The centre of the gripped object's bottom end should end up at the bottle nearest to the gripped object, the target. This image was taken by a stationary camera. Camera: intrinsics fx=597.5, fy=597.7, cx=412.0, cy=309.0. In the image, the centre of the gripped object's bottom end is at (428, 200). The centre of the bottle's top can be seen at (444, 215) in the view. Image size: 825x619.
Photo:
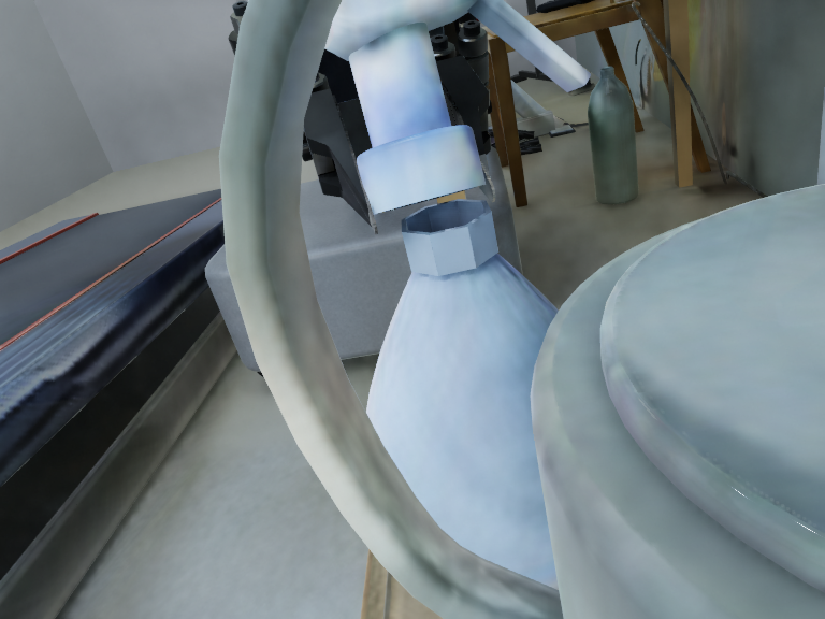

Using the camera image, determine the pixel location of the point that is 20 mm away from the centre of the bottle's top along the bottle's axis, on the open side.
(429, 145)
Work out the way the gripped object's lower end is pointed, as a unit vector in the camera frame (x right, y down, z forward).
[0.26, 0.95, 0.16]
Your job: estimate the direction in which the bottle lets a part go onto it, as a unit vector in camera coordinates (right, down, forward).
[0.23, 0.87, 0.45]
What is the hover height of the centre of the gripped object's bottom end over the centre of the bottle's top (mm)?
6.4 mm
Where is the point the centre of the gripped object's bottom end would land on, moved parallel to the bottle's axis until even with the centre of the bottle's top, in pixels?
(433, 221)
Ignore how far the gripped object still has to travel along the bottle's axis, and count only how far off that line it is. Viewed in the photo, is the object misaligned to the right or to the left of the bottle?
Left
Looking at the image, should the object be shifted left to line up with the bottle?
No
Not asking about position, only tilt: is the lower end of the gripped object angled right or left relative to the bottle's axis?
Right
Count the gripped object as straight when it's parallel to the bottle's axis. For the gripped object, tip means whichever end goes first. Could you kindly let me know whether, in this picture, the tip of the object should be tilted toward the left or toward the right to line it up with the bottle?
The tip should be tilted toward the left.
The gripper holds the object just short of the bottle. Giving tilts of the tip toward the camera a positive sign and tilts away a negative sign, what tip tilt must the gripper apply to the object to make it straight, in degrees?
-17°
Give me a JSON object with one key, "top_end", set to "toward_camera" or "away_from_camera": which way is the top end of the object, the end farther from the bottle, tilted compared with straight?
{"top_end": "away_from_camera"}
